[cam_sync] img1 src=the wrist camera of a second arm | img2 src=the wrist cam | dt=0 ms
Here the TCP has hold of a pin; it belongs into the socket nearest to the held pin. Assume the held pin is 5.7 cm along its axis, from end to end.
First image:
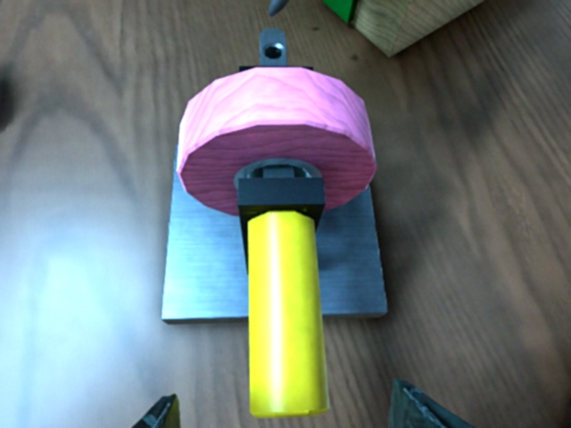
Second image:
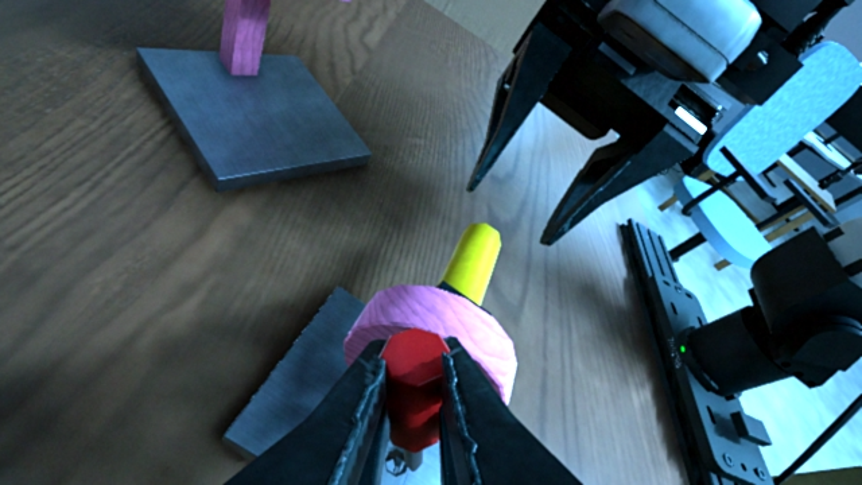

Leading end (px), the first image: [270, 14]
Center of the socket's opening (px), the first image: [273, 50]
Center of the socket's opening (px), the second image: [396, 460]
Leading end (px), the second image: [413, 467]
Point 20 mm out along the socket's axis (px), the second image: [423, 448]
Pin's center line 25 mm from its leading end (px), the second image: [414, 427]
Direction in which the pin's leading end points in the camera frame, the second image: [-0.04, 0.79, 0.61]
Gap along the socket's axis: 13.9 mm
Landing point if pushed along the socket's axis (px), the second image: [395, 474]
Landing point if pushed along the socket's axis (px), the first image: [269, 43]

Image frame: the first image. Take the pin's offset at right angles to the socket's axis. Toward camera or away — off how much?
4.0 mm away from the camera.

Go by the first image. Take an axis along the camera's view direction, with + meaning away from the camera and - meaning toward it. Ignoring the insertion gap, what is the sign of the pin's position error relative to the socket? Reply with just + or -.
+

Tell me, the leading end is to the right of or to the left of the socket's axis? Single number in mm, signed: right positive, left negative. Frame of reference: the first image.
-1.5

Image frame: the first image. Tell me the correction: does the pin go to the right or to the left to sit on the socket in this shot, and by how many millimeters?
To the right, 1.5 millimeters

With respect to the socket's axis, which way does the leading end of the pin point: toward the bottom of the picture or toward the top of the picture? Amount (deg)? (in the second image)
21 degrees down

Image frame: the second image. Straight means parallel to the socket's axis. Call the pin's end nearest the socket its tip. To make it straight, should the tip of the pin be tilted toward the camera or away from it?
The tip should be tilted 19° toward the camera.

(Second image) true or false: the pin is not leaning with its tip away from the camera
false
